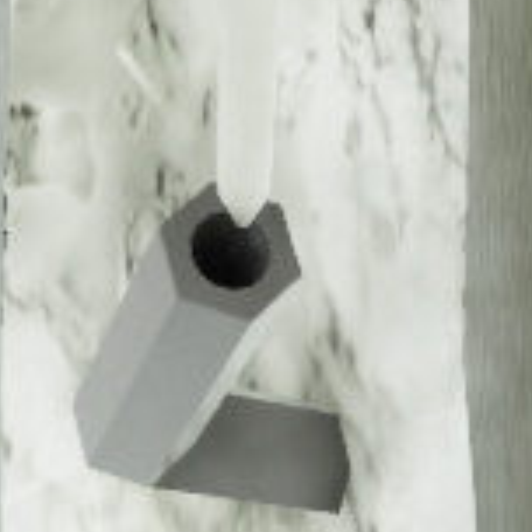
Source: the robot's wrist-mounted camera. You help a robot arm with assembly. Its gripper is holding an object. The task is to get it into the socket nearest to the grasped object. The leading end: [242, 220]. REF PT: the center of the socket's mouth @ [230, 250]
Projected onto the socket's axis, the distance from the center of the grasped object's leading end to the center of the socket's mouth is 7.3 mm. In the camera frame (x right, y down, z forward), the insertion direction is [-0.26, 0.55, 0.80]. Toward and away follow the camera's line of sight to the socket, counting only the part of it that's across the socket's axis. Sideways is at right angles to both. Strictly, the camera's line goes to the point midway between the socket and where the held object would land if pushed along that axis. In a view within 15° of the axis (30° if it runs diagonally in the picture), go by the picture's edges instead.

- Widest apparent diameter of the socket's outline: 83 px
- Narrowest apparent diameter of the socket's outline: 74 px
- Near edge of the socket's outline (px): [212, 283]
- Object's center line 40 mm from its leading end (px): [249, 23]
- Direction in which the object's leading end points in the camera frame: [-0.04, 0.52, 0.85]
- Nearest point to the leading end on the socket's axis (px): [248, 218]
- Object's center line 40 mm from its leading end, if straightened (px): [361, 9]
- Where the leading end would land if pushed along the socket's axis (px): [225, 252]

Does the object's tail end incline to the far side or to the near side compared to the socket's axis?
Near side

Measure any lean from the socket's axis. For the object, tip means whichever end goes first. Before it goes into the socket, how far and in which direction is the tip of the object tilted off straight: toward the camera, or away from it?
8° away from the camera

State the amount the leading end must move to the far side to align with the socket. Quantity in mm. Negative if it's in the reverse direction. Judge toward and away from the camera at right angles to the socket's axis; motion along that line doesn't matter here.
0.5
